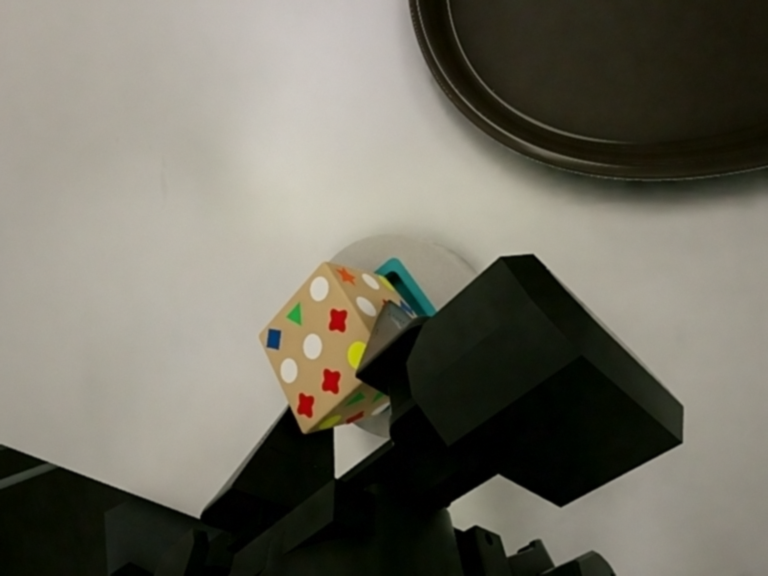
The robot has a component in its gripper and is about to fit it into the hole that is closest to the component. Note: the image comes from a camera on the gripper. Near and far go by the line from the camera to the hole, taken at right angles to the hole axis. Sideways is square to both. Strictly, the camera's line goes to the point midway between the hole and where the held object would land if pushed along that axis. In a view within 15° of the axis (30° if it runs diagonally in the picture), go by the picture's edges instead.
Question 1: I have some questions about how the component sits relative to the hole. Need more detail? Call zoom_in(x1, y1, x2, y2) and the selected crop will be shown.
zoom_in(270, 190, 500, 420)
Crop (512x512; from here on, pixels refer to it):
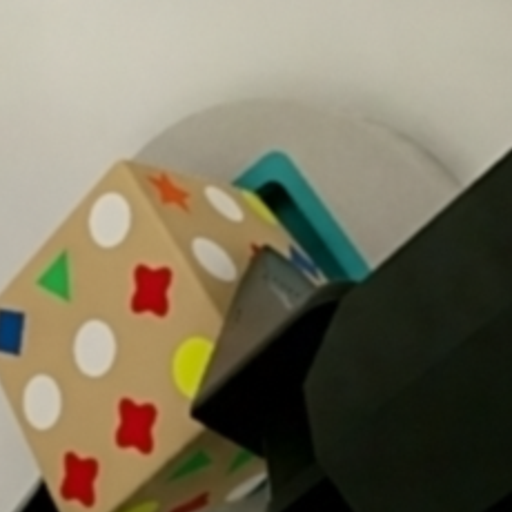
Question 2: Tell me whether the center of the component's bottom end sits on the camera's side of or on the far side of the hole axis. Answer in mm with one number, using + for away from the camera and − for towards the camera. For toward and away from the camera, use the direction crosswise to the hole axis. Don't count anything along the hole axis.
0
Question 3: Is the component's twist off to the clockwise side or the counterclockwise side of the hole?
counterclockwise
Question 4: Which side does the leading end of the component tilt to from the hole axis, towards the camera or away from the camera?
Towards
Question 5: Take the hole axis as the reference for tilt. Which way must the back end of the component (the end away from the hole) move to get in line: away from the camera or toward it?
Toward it
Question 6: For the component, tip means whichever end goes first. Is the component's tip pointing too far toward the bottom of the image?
Yes
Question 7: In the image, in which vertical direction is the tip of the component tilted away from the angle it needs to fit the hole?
Down
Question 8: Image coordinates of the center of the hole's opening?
(257, 327)
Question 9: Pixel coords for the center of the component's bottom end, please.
(250, 344)
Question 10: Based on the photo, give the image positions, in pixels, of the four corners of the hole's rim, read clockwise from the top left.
(128, 300), (272, 170), (410, 359), (242, 479)
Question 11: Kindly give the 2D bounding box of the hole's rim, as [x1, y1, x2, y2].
[128, 170, 410, 479]
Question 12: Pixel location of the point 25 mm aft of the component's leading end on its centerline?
(190, 346)
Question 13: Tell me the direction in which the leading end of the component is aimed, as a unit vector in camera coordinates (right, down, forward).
[0.55, 0.11, 0.83]
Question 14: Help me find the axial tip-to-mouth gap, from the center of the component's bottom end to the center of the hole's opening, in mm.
7
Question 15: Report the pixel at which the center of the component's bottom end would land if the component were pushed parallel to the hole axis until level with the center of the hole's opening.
(261, 339)
